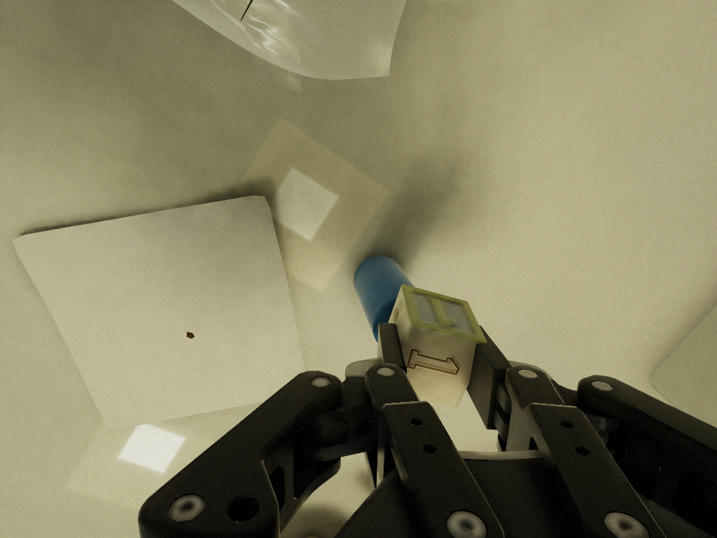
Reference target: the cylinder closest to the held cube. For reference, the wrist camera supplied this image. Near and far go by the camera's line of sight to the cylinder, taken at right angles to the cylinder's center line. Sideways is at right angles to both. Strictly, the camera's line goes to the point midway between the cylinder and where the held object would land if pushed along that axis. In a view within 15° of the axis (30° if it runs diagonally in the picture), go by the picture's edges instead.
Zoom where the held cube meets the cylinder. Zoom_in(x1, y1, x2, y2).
zoom_in(340, 220, 500, 380)
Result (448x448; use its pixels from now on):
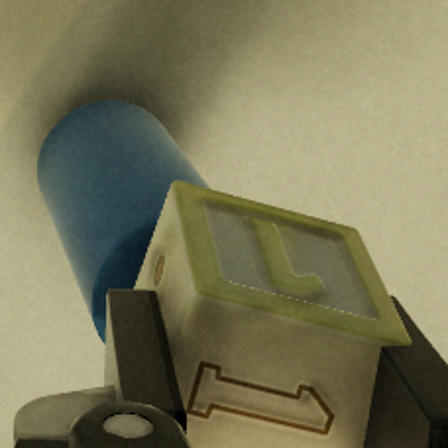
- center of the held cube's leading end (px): [232, 288]
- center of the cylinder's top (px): [180, 298]
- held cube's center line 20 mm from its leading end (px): [255, 365]
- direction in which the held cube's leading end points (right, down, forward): [-0.02, -0.41, 0.91]
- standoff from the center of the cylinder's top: 10.3 mm
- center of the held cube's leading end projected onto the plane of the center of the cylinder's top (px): [213, 259]
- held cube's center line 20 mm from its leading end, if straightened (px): [277, 355]
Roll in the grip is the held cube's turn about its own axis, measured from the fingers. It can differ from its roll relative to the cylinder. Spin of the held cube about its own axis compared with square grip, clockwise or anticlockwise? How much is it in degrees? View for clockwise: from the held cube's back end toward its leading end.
14 deg clockwise
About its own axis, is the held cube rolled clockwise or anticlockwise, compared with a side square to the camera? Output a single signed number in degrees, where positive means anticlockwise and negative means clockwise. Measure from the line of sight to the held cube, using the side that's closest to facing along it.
-33
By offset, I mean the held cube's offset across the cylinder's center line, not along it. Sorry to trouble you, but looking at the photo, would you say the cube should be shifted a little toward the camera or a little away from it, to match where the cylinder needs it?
away
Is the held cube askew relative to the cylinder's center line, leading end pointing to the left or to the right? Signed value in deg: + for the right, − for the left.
9
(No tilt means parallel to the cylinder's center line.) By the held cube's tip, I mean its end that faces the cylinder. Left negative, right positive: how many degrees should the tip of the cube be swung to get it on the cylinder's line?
-9°
